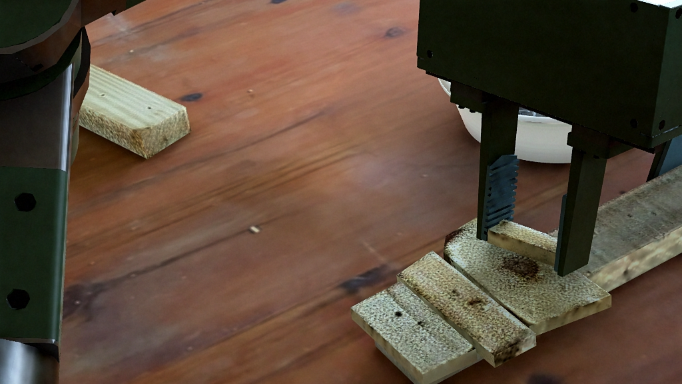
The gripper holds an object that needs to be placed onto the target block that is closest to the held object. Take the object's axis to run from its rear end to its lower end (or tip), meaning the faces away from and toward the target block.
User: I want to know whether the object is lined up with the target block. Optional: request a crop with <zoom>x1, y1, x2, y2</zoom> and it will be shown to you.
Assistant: <zoom>322, 24, 682, 384</zoom>
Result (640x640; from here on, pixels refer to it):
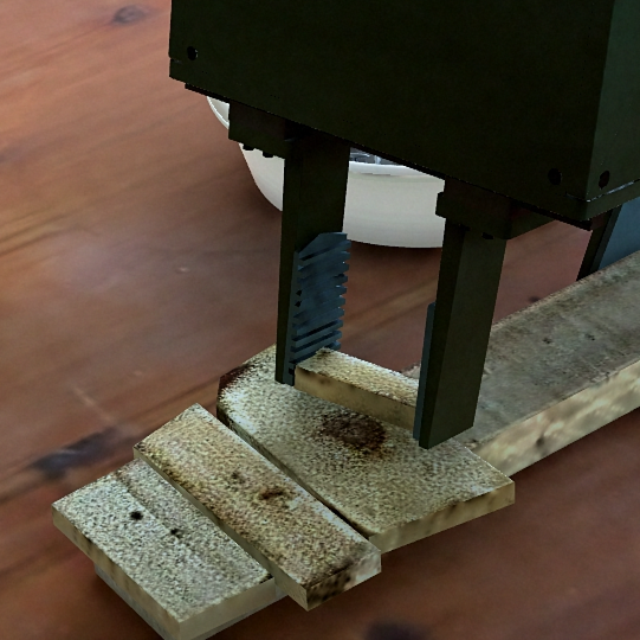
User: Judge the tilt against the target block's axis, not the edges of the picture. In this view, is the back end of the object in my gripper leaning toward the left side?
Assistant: No
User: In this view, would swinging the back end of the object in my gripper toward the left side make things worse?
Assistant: No
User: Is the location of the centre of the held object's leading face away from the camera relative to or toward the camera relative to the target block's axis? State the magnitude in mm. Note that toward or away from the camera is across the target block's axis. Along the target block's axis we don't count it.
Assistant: 5.8 mm away
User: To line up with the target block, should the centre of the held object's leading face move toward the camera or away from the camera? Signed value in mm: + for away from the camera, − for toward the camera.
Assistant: -5.8
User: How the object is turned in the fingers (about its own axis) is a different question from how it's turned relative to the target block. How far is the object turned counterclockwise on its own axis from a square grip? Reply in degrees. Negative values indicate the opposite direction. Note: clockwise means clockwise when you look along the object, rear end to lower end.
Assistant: 7
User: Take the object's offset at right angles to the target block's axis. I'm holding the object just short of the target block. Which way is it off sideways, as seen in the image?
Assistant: Right.
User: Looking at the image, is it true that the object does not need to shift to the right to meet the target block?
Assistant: Yes
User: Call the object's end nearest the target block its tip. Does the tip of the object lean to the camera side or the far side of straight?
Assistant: It leans to the camera side, by 8°.
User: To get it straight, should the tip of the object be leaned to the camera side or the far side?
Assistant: Lean it 8° to the far side.
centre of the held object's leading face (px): [373, 403]
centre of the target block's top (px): [342, 429]
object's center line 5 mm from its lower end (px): [374, 389]
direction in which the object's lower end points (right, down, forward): [0.00, 0.89, 0.46]
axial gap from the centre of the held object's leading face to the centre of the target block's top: 5.5 mm
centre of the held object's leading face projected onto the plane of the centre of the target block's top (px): [374, 416]
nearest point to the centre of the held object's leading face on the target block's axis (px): [341, 415]
